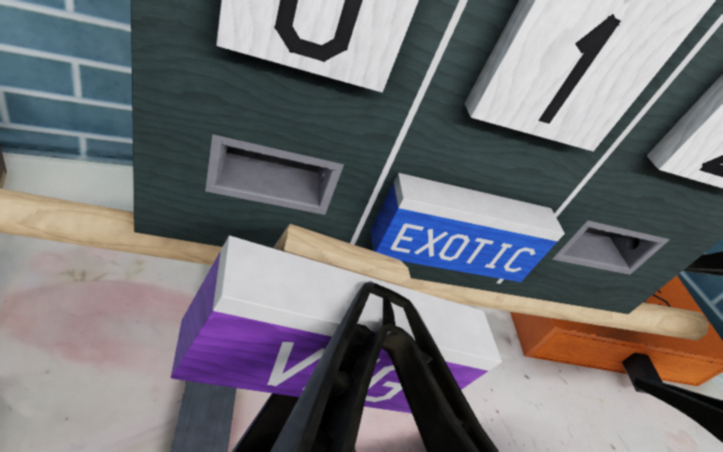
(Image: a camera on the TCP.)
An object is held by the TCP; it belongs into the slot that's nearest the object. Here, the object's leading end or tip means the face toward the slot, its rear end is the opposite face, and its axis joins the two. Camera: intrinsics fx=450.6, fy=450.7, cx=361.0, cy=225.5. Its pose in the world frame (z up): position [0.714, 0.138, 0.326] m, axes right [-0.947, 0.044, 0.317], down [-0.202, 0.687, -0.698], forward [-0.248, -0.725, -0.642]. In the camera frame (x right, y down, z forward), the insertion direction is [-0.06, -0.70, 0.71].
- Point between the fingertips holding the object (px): [345, 335]
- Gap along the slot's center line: 53.6 mm
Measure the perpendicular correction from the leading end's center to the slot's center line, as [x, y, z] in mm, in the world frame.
[19.0, 0.3, -17.8]
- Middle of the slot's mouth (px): [273, 177]
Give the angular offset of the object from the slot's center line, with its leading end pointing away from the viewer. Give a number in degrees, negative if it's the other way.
0
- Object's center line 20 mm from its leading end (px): [341, 314]
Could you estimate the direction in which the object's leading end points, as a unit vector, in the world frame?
[0.08, -1.00, 0.00]
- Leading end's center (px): [335, 258]
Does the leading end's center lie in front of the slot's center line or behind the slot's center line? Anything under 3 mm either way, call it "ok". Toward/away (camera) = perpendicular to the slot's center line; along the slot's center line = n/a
In front
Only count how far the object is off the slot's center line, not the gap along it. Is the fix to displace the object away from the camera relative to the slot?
Yes
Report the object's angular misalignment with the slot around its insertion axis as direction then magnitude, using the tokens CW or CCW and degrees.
CW 13
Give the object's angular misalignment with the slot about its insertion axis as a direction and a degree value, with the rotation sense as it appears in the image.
clockwise 13 deg
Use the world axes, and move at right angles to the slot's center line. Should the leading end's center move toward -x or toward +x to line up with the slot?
+x
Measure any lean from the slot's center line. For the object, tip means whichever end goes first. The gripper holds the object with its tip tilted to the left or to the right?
The tip is tilted to the left.
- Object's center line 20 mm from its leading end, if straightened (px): [337, 314]
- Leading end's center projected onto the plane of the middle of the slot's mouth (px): [332, 153]
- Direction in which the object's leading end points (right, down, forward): [-0.12, -0.70, 0.70]
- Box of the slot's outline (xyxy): [216, 145, 331, 206]
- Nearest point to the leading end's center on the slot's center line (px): [261, 284]
